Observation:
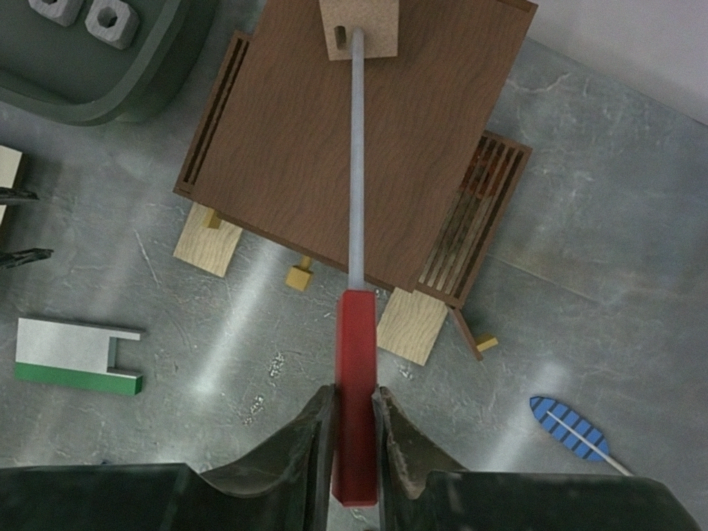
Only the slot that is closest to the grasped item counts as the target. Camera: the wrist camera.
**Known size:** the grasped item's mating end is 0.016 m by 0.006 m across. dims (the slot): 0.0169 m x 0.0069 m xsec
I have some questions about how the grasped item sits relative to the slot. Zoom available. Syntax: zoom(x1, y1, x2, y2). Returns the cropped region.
zoom(290, 0, 410, 120)
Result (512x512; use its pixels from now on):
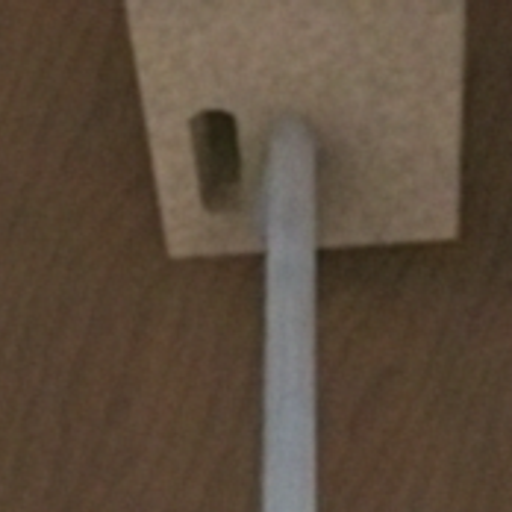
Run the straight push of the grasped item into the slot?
Not yet. Swing the grasped item's back end 5.6° further from the camera, pivoting on its leading end. Roll it 16.9° anticlockwise, as seen from its back end. Shift the grasped item 9.7 mm to the left and 1.1 mm further from the camera. Then guide it straight in.
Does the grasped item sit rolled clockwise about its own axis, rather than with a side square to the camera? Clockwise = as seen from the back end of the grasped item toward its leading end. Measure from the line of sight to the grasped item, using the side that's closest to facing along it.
Yes
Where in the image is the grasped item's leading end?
(284, 172)
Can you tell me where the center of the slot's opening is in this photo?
(217, 162)
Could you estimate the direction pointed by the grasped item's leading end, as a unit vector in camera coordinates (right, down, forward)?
[0.01, -0.91, 0.41]
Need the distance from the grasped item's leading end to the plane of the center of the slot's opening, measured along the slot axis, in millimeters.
2.9 mm
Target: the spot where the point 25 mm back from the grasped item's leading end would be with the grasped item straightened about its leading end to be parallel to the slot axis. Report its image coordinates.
(284, 307)
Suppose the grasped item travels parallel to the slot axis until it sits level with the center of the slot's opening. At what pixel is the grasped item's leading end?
(284, 157)
